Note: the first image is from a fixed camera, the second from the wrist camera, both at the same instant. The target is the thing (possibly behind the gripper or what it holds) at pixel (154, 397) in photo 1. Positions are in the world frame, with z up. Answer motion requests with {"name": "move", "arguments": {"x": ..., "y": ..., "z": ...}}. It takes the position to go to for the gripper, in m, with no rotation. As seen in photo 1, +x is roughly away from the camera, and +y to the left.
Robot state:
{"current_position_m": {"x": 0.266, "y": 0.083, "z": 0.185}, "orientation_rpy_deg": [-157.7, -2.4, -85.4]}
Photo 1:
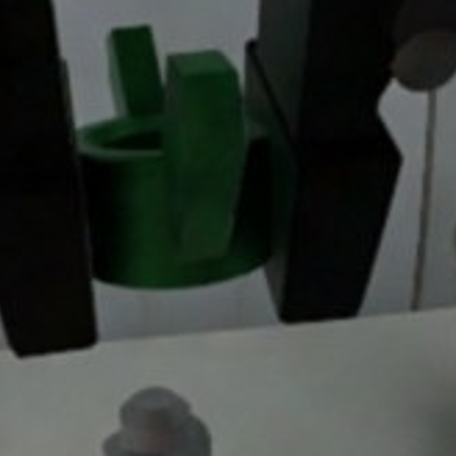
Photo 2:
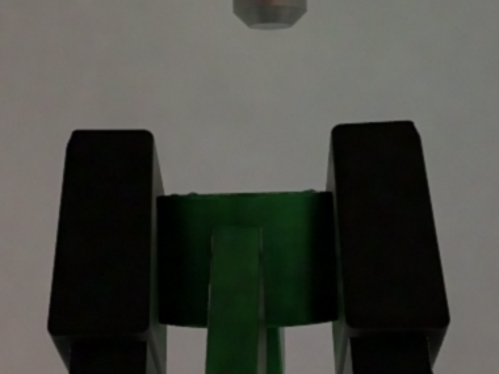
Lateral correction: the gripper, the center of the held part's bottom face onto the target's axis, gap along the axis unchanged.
{"name": "move", "arguments": {"x": 0.267, "y": 0.085, "z": 0.185}}
